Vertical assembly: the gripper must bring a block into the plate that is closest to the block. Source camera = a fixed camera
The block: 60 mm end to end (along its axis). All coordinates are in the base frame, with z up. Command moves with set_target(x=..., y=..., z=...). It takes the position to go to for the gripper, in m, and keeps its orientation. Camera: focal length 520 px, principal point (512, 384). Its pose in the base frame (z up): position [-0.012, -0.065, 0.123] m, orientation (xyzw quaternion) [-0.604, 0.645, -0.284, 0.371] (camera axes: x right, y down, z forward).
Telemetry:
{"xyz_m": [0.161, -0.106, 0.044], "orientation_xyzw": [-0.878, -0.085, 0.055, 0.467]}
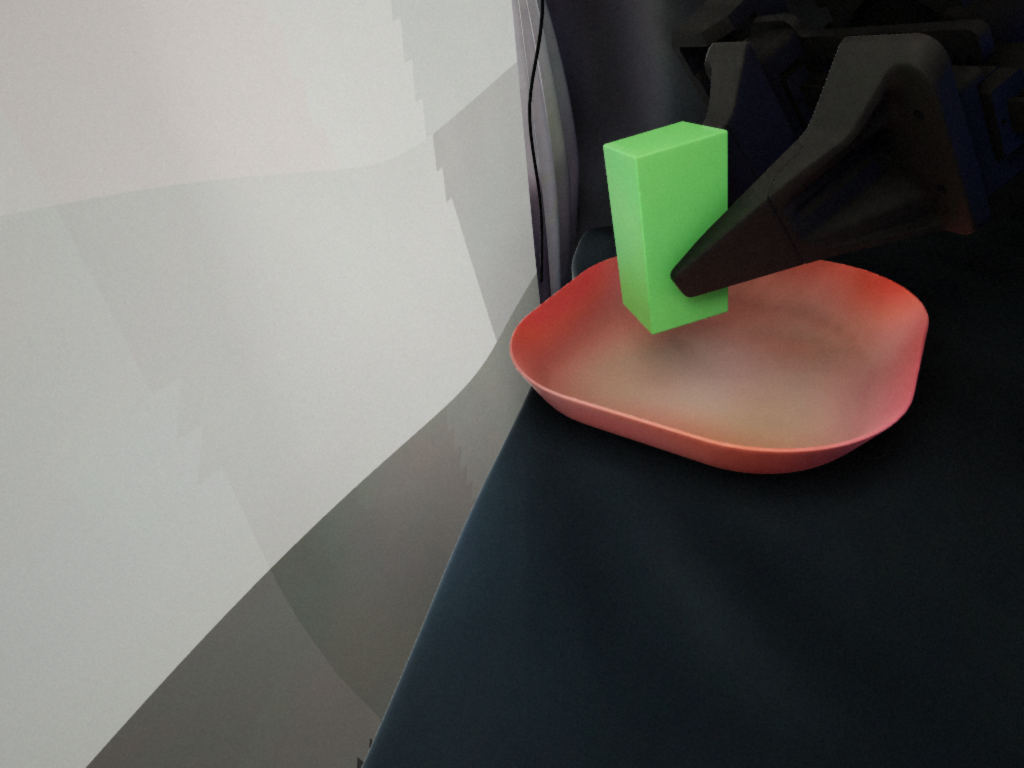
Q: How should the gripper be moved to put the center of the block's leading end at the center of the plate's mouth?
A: set_target(x=0.162, y=-0.119, z=0.038)
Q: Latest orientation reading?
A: [-0.878, -0.085, 0.055, 0.467]
